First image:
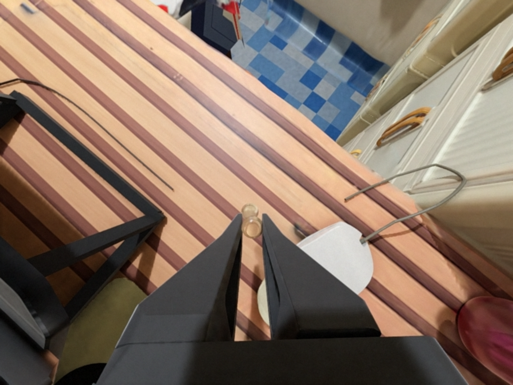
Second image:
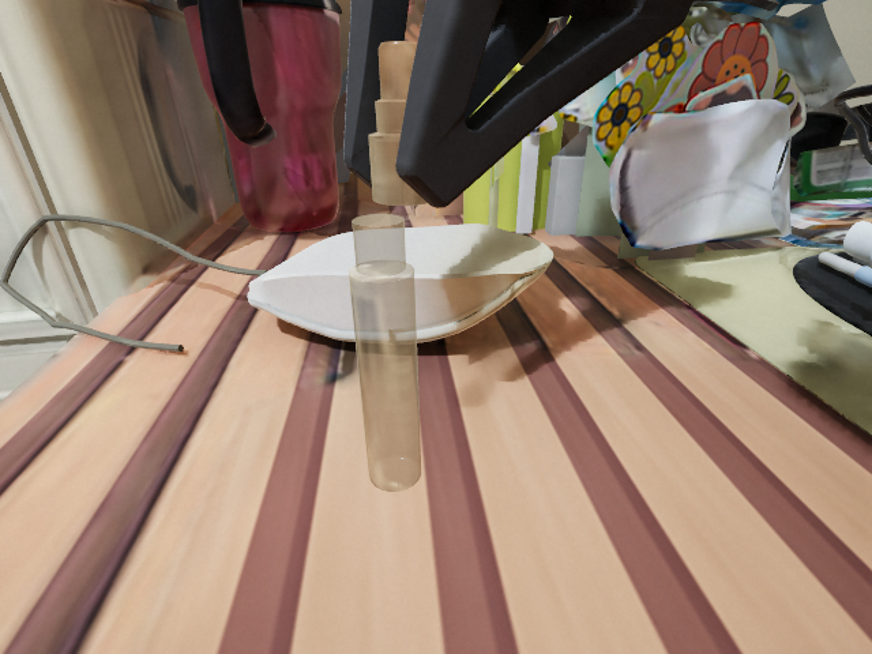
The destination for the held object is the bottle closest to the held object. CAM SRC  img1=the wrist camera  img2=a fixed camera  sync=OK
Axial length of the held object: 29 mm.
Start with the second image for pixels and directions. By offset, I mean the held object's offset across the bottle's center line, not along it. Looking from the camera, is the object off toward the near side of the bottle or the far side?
Far side
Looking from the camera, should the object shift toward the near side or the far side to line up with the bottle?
Near side
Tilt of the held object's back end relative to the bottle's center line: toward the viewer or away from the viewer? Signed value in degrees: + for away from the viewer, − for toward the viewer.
+1.2
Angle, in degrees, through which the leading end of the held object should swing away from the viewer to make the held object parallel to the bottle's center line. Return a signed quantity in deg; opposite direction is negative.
+1.2
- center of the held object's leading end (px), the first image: (252, 225)
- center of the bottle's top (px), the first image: (249, 211)
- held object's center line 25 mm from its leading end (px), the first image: (252, 229)
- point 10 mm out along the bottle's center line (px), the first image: (249, 211)
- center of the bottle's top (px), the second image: (378, 220)
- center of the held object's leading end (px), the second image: (405, 199)
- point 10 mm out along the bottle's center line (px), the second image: (374, 168)
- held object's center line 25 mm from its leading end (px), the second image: (400, 67)
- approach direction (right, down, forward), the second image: [0.01, 0.89, 0.46]
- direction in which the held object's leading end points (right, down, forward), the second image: [0.01, 0.90, 0.44]
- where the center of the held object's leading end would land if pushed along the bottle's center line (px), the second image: (405, 209)
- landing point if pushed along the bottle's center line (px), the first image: (252, 225)
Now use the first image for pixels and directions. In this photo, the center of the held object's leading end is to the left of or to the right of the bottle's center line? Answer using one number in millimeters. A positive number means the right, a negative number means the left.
+2
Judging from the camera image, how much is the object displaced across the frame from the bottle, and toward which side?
2 mm toward the right
